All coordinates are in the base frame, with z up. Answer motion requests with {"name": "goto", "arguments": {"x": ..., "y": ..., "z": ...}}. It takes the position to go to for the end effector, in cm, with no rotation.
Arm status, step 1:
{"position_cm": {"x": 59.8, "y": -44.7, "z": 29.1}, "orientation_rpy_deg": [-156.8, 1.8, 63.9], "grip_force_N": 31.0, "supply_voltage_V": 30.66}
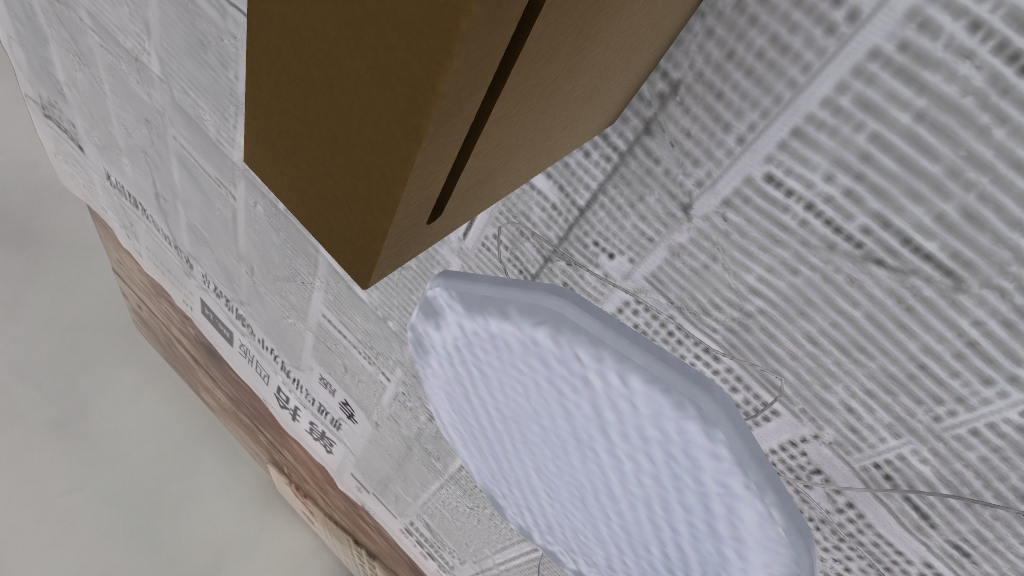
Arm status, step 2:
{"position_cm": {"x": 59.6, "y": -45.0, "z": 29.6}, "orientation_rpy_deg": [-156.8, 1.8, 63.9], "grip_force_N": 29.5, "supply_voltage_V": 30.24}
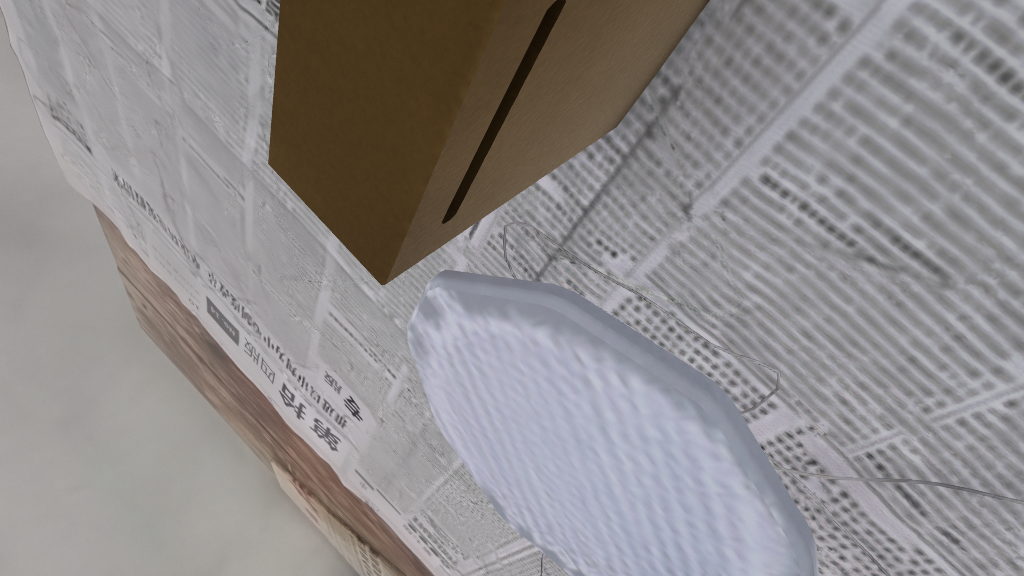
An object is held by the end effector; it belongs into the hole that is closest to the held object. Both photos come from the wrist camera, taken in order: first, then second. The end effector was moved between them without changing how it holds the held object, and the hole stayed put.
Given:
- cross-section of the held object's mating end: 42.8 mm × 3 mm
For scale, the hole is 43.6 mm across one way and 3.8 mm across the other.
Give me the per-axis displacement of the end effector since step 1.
{"x": -0.2, "y": -0.3, "z": 0.5}
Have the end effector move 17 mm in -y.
{"name": "goto", "arguments": {"x": 59.6, "y": -46.7, "z": 29.6}}
